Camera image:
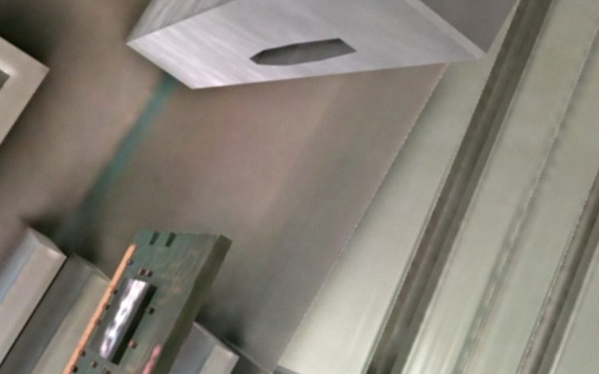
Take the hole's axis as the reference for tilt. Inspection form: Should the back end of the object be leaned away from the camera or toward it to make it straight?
The back end should be leaned 6° away from the camera.
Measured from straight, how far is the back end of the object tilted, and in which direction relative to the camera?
6°, toward the camera
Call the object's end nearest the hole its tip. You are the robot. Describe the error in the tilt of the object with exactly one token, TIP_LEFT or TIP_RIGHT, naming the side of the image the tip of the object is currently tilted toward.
TIP_LEFT
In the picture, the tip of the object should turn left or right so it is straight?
right
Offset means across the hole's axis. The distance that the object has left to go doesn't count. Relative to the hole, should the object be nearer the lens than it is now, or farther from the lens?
Farther
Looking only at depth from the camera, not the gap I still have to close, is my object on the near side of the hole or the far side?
It's on the near side.
